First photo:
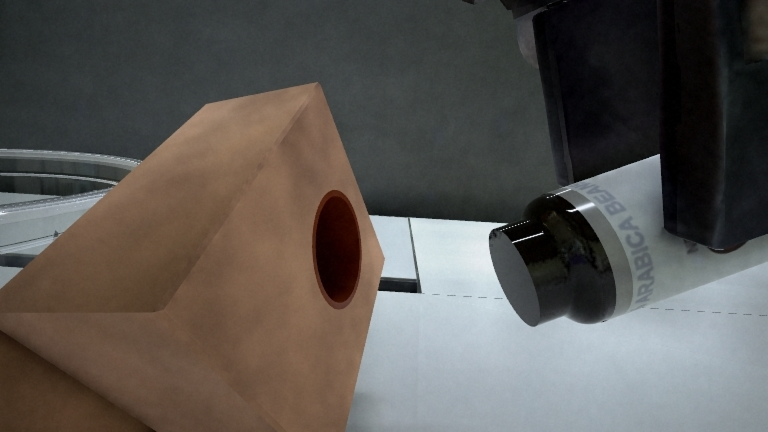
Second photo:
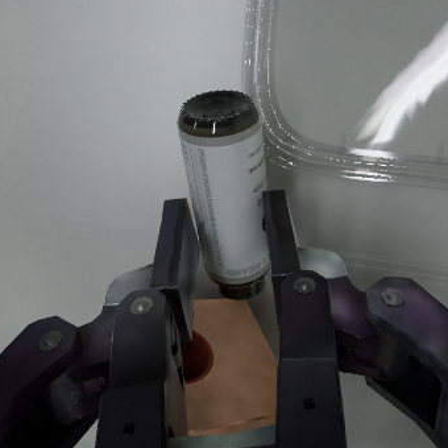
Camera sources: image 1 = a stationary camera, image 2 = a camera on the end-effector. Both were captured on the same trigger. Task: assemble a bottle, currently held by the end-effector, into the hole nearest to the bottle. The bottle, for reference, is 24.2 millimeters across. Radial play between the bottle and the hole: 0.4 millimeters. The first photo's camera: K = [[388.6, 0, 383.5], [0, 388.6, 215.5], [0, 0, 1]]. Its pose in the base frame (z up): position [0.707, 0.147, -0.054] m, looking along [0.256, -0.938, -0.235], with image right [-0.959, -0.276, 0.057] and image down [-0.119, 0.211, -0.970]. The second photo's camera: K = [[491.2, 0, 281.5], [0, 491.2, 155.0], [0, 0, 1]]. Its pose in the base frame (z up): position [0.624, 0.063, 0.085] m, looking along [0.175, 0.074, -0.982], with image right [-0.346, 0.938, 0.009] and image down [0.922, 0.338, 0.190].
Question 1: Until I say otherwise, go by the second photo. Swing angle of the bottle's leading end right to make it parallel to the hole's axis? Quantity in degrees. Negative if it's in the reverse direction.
-22
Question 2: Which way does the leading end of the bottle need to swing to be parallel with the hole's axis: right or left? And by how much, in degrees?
Left, 22°
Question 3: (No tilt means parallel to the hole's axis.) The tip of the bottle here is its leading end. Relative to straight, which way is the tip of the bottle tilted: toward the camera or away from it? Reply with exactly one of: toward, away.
away
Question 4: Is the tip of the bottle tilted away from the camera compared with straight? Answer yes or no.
yes
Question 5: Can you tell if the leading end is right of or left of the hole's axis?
Right
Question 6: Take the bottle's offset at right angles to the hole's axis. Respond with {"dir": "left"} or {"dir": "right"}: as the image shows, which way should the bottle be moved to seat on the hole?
{"dir": "left"}
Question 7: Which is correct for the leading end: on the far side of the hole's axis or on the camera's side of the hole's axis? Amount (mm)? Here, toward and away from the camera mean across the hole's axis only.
Far side, 4.1 mm
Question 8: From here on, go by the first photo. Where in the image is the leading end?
[511, 276]
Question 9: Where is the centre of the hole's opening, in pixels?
[340, 248]
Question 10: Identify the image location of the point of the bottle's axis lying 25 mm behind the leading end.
[638, 231]
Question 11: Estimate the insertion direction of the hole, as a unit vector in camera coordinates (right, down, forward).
[-0.95, 0.07, 0.30]
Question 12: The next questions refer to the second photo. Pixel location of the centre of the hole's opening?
[177, 352]
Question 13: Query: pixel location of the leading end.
[241, 280]
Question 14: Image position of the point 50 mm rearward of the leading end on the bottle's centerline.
[225, 163]
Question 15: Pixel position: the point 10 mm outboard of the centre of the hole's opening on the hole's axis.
[184, 333]
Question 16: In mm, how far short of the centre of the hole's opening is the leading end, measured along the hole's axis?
38.1 mm
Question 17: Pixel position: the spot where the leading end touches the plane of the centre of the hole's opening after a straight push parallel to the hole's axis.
[211, 356]
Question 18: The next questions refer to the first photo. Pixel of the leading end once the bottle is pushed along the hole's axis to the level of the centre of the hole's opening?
[319, 282]
